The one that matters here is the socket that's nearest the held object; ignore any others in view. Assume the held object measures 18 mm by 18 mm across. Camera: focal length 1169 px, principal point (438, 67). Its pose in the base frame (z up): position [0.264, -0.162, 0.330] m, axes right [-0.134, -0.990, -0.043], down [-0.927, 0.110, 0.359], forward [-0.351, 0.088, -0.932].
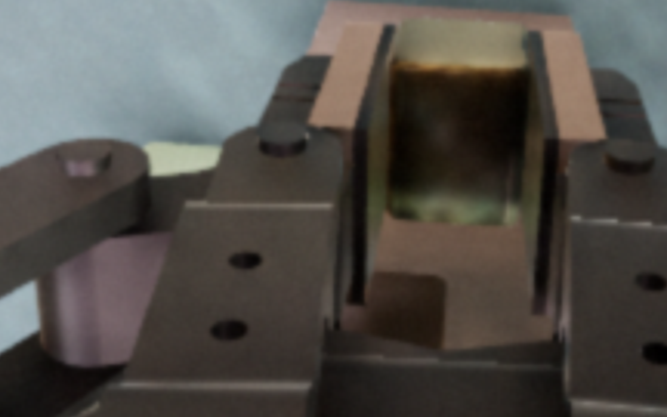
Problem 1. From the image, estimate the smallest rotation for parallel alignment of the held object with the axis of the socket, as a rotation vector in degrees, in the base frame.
[0, 1, -1]
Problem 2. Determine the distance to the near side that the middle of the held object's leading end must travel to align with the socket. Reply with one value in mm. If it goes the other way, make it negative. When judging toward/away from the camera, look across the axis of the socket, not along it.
3.8
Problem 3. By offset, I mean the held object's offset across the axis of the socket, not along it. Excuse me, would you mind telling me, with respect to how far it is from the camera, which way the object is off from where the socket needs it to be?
Too far from the camera
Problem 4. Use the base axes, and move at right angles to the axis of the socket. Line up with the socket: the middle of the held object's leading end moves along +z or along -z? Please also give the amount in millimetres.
4.2 mm +z
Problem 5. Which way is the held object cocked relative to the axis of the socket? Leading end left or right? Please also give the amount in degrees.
1° right
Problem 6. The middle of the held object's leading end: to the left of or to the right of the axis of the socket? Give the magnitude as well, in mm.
10.8 mm right
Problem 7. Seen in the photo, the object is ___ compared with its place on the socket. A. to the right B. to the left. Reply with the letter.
A
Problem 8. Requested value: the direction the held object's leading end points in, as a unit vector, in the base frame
[-0.98, 0.18, -0.02]
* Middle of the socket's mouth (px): (370, 310)
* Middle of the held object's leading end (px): (454, 194)
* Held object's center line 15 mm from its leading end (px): (459, 95)
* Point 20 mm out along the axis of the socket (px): (376, 183)
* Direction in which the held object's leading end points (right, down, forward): [-0.04, 0.92, 0.38]
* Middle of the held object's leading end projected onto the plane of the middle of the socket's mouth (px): (446, 299)
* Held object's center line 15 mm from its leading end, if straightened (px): (461, 95)
